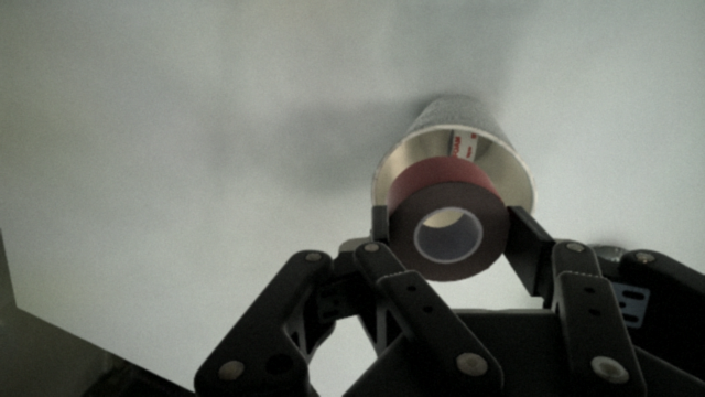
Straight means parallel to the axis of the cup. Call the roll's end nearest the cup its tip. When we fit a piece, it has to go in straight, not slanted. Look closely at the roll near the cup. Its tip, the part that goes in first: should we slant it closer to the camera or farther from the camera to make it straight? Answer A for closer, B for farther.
B
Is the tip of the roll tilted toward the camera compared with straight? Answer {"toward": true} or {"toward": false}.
{"toward": true}
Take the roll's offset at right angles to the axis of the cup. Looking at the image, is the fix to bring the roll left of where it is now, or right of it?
The fix is to bring it right.
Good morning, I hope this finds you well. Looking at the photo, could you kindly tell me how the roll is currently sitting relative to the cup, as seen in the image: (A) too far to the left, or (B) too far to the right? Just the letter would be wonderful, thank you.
A
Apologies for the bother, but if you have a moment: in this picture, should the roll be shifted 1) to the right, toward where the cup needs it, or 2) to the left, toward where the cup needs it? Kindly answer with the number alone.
1
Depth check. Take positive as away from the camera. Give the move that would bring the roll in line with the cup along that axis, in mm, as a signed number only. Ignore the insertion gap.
+10.2
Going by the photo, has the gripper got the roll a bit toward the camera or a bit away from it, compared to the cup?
A bit toward the camera, 10.2 mm.
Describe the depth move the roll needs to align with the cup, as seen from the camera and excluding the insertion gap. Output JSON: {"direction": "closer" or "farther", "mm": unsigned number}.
{"direction": "farther", "mm": 10.2}
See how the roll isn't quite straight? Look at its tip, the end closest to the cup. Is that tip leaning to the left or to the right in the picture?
Left
